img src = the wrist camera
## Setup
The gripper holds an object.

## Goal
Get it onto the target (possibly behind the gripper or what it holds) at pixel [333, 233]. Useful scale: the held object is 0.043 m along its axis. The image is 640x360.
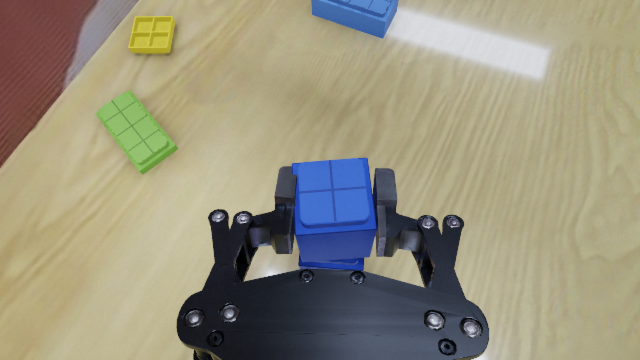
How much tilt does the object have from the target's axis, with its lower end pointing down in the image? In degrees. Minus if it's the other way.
4

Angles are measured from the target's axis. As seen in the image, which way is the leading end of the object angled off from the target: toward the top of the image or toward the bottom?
bottom

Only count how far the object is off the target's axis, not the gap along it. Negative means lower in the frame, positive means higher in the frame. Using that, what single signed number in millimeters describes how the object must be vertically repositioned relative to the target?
-2.3 mm

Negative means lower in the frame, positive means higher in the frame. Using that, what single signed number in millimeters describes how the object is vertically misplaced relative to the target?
+2.3 mm

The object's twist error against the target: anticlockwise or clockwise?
The twist error is anticlockwise.

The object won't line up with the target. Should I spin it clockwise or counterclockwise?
Spin it 9° clockwise.

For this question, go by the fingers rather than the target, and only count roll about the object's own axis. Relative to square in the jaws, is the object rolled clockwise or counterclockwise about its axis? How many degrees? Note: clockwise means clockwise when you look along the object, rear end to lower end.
Counterclockwise, 6 degrees
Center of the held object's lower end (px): [333, 227]
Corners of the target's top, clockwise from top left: [307, 205], [362, 209], [359, 263], [302, 259]
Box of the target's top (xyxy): [302, 205, 362, 263]
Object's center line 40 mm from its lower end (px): [332, 193]
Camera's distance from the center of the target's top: 20.9 cm

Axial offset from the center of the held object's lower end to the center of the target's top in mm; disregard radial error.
Hard to tell when looking along the axis: roughly 0 to 16 mm. A side view would help.
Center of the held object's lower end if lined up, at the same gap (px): [333, 232]
